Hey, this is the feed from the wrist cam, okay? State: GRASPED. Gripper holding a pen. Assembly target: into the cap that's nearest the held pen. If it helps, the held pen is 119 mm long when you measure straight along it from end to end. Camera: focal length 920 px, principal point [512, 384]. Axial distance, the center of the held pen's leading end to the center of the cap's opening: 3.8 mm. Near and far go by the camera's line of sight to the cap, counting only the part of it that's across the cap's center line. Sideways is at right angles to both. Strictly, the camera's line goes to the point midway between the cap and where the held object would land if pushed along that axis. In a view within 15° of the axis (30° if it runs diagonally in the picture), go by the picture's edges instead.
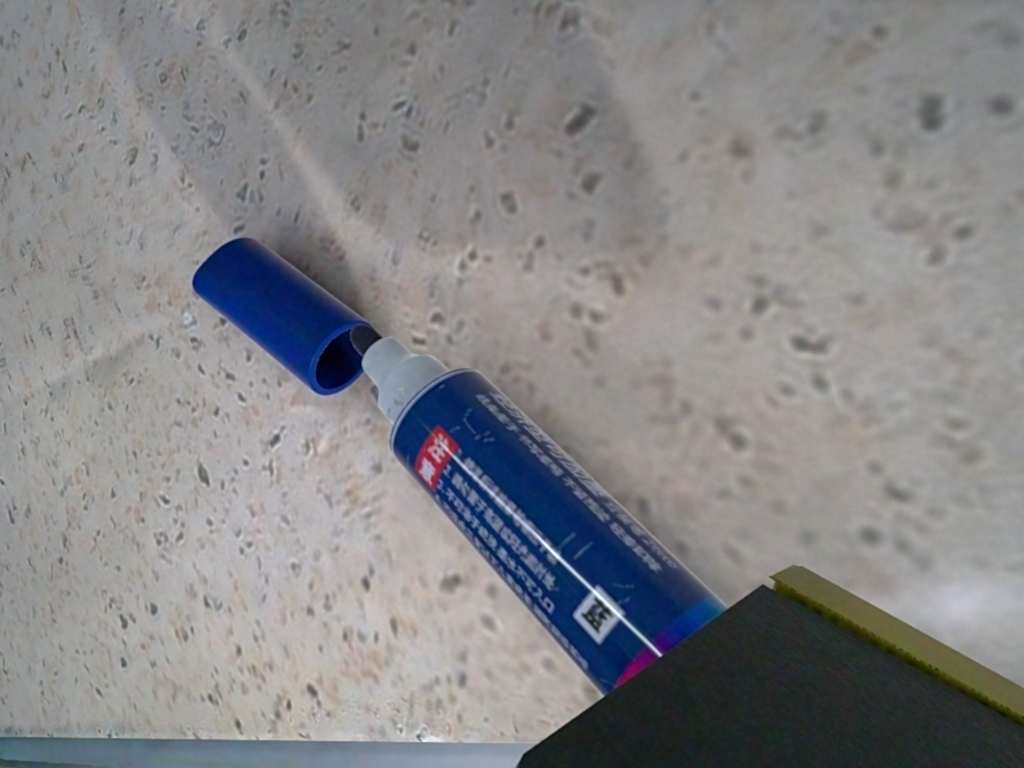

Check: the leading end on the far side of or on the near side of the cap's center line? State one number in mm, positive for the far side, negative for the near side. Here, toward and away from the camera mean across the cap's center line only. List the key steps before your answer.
Leading end at [354, 328], cap at [343, 359]
Gap along the axis ≈ 3.8 mm
Pushed straight in, it lands at [340, 317]
Its miss has a component of 29.2 px to the near side
Scale that way ≈ 3.41 px/mm
Offset = 29.2 / 3.41 = 8.6 mm
So: -8.6
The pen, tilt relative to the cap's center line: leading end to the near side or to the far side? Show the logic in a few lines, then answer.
If it were straight, the pen would be seen about 55° from end-on
It's seen about 51° from end-on
Its tail end leans 55 - 51 = 4° to the near side, so its leading end points to the far side
So: Far side
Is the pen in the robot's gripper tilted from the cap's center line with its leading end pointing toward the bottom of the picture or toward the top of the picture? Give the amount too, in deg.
7° up
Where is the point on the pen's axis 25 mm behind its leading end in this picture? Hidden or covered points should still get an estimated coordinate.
[443, 420]
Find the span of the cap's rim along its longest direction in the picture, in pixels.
71
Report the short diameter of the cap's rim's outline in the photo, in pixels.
40
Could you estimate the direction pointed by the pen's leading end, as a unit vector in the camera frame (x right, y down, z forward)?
[-0.63, -0.60, 0.50]
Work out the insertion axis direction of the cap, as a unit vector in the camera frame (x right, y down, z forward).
[-0.73, -0.53, 0.43]
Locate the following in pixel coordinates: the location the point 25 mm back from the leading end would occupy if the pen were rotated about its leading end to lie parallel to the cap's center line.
[461, 409]
